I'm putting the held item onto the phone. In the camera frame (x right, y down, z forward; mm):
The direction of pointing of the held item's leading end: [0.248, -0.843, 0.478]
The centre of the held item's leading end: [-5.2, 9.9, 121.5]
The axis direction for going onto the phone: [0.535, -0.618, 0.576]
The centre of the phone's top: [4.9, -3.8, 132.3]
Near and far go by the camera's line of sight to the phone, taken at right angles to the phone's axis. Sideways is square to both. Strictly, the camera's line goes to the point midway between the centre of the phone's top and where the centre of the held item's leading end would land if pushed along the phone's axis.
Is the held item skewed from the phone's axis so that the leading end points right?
No
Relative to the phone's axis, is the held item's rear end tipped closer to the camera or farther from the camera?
Farther
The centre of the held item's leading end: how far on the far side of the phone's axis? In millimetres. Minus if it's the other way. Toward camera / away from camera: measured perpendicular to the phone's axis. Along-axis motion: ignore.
1
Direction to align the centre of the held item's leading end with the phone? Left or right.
Left
